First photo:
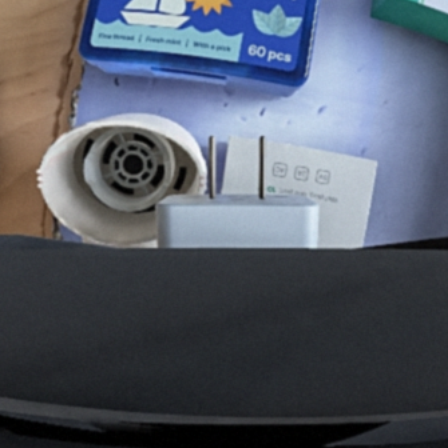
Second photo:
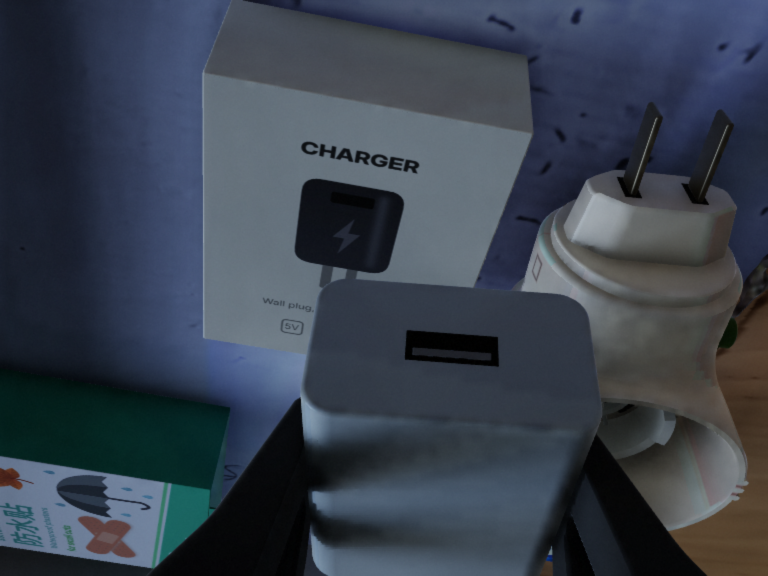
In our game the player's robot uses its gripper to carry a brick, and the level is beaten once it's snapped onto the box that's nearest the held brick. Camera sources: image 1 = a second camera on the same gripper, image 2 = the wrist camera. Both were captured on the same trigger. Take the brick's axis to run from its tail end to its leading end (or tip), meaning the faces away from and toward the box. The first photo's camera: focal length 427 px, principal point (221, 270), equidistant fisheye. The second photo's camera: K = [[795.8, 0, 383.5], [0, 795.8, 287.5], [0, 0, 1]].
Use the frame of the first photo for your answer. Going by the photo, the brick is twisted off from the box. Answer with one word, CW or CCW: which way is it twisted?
CCW
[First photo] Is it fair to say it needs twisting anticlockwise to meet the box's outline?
No
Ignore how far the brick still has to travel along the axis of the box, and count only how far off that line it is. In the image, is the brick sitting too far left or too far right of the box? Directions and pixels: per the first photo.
Left
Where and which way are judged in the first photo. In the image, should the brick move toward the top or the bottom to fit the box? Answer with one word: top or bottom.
top
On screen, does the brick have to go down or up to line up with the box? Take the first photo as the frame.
Up
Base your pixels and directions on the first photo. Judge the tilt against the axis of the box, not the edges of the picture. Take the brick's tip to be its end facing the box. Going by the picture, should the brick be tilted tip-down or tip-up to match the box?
tip-down
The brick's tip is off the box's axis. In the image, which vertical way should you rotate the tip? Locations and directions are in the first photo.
Down
